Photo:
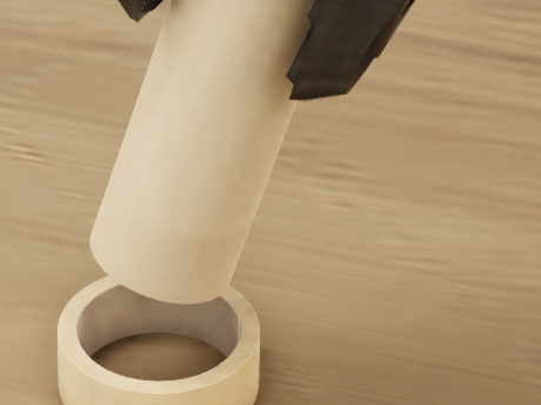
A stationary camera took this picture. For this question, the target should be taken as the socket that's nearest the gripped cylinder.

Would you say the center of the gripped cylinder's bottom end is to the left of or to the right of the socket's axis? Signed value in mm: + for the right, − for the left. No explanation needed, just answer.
0
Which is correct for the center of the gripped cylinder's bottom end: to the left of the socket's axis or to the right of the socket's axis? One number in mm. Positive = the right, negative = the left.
0
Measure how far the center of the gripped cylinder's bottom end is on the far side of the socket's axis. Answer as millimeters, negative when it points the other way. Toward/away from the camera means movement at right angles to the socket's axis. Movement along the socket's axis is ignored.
0
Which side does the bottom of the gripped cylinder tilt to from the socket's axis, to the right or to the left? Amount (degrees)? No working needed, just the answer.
16° left
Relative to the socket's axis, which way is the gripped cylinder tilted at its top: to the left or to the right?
Right
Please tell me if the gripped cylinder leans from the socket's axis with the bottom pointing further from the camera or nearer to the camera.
Nearer
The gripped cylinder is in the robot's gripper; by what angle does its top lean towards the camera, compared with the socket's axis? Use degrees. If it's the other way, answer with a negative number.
-4
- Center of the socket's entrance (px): [158, 328]
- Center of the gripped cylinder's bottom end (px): [159, 259]
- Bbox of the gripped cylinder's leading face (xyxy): [89, 216, 229, 305]
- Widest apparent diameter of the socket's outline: 163 px
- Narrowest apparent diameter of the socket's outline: 101 px
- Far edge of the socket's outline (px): [158, 278]
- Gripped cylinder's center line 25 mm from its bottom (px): [196, 156]
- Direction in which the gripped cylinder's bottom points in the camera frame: [-0.29, 0.79, 0.53]
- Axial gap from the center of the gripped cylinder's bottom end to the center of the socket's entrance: 17 mm
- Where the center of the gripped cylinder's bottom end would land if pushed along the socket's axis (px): [159, 328]
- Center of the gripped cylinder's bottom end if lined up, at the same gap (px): [158, 259]
